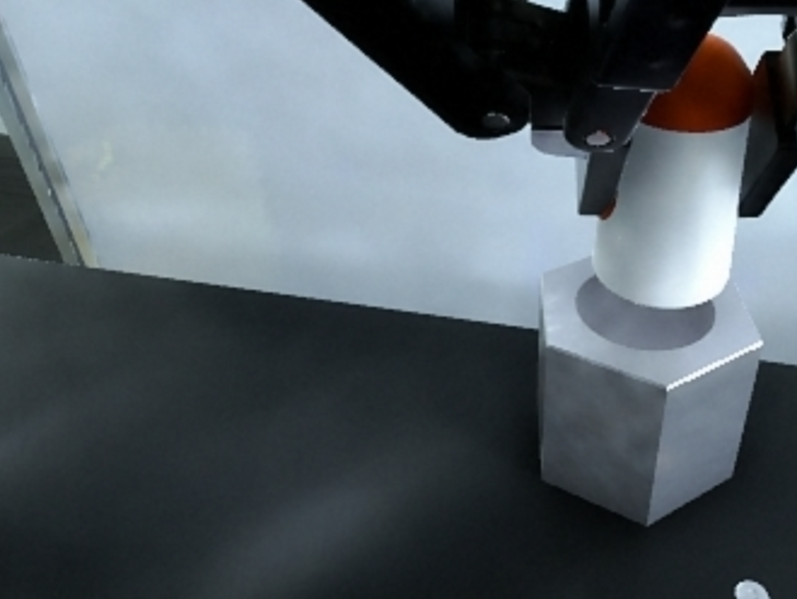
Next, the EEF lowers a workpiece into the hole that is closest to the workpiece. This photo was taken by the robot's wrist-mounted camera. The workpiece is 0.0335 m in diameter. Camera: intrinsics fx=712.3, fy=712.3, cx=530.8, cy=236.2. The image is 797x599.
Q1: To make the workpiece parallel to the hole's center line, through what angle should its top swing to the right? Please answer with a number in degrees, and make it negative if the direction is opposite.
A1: -1
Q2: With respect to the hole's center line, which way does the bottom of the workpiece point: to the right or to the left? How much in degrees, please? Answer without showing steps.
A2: Left, 1°
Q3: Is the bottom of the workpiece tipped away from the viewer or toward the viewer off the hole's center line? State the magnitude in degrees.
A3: Away, 4°
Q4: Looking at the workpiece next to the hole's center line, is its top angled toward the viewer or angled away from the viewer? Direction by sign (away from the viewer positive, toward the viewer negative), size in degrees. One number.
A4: -4
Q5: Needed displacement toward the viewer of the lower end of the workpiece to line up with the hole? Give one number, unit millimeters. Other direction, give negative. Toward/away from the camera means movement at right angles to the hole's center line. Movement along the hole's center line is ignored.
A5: 5.9
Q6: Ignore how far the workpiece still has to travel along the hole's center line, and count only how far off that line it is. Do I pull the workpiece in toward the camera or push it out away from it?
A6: Pull it in toward the camera, 5.9 mm.
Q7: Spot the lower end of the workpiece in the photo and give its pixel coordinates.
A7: (659, 265)
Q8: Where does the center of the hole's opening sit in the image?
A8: (644, 304)
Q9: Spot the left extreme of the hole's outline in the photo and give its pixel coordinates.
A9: (576, 295)
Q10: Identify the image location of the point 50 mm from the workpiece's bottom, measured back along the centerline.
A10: (686, 76)
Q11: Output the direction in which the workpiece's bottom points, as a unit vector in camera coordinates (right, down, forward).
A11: [-0.01, 0.81, 0.59]
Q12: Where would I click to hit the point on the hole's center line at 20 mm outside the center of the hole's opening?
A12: (653, 236)
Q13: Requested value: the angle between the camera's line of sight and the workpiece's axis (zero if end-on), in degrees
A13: 53°
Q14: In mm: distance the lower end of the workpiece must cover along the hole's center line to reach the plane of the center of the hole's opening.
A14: 8.3 mm
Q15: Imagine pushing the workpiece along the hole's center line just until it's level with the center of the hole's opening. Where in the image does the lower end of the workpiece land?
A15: (655, 292)
